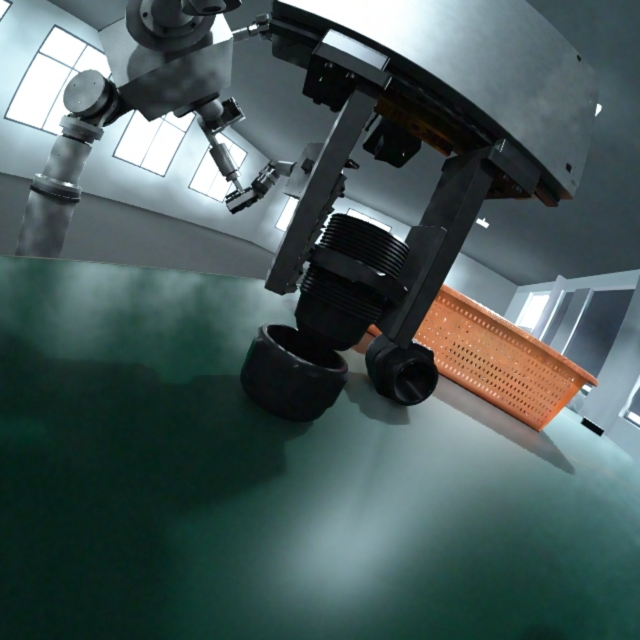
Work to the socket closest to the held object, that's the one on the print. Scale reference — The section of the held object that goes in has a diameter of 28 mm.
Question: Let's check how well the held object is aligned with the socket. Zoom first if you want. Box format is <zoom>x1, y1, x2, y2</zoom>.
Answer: <zoom>180, 160, 440, 420</zoom>
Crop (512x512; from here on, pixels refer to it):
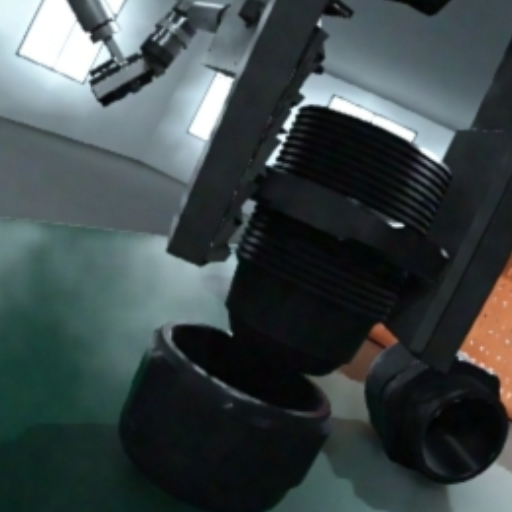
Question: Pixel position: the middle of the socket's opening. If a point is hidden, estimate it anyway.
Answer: (247, 365)
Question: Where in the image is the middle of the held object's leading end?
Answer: (278, 353)
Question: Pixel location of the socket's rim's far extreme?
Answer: (258, 347)
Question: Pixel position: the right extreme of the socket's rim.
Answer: (322, 403)
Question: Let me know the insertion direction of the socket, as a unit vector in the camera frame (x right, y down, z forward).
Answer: [-0.44, 0.88, 0.19]
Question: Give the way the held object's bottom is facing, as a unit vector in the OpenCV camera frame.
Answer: [-0.41, 0.90, 0.14]
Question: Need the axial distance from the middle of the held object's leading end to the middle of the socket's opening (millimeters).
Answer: 5.3 mm
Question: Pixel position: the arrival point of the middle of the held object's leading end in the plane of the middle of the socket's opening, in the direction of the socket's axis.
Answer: (266, 375)
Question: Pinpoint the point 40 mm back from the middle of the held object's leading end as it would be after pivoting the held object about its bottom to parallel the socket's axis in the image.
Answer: (372, 169)
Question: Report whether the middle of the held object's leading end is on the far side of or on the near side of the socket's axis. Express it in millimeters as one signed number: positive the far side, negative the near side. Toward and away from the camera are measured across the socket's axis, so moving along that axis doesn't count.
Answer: -0.4
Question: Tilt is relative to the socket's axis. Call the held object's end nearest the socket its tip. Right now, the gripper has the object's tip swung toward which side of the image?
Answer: Right
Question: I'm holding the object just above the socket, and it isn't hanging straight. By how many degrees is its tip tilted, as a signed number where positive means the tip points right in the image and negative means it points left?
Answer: 2°
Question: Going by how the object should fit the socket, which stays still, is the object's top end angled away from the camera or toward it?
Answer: The top end is angled 3 degrees away from the camera.
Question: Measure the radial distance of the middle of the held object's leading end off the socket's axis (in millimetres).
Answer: 4.3 mm
